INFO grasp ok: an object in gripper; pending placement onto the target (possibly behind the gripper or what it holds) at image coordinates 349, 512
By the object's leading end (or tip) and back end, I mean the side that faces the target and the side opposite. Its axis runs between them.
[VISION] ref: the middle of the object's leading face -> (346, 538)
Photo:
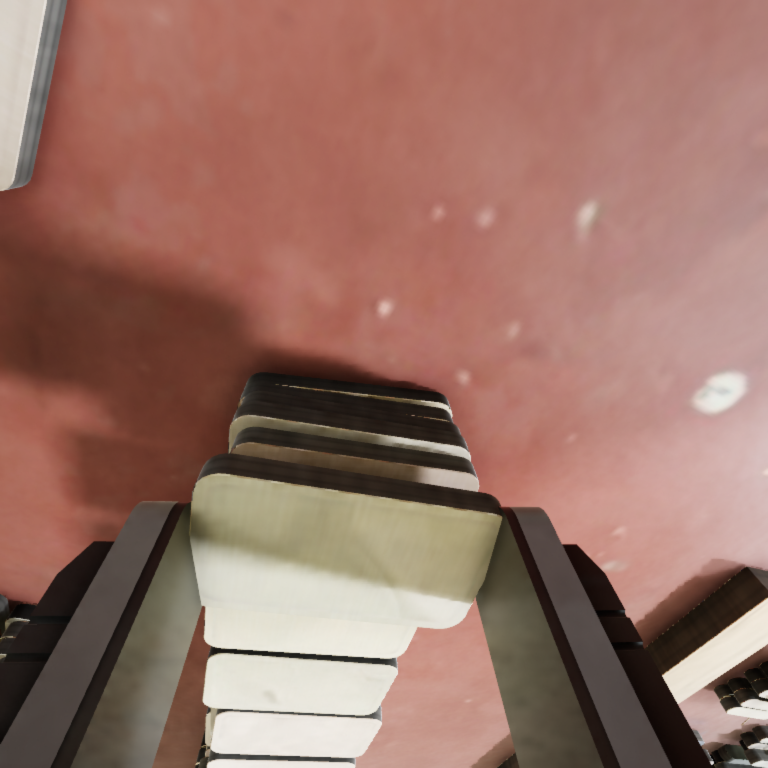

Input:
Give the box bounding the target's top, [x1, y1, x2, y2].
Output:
[221, 438, 487, 568]

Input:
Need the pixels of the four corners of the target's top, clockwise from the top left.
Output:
(228, 438), (487, 475), (441, 568), (221, 546)

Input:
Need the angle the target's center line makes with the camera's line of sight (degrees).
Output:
48 degrees

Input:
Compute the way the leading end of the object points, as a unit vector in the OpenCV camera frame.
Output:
[-0.07, -0.47, 0.88]

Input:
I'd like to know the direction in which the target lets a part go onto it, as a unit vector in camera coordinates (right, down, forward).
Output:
[-0.06, -0.53, 0.85]

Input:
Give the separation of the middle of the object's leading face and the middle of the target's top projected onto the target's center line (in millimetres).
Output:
11.7 mm

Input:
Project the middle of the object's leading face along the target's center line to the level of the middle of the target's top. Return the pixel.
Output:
(347, 487)

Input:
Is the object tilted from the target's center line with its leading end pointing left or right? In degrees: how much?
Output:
0 degrees

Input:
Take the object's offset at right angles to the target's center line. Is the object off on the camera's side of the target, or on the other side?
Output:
the camera's side

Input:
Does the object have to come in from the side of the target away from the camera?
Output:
No

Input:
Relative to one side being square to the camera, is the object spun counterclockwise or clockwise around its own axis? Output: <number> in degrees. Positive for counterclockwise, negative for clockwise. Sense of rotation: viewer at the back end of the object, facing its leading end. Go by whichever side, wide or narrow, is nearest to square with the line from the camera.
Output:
-12

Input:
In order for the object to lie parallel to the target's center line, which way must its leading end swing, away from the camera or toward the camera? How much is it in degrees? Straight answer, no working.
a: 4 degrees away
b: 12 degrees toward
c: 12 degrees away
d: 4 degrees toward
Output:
d

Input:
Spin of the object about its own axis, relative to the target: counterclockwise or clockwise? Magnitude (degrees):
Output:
clockwise, 1 degree
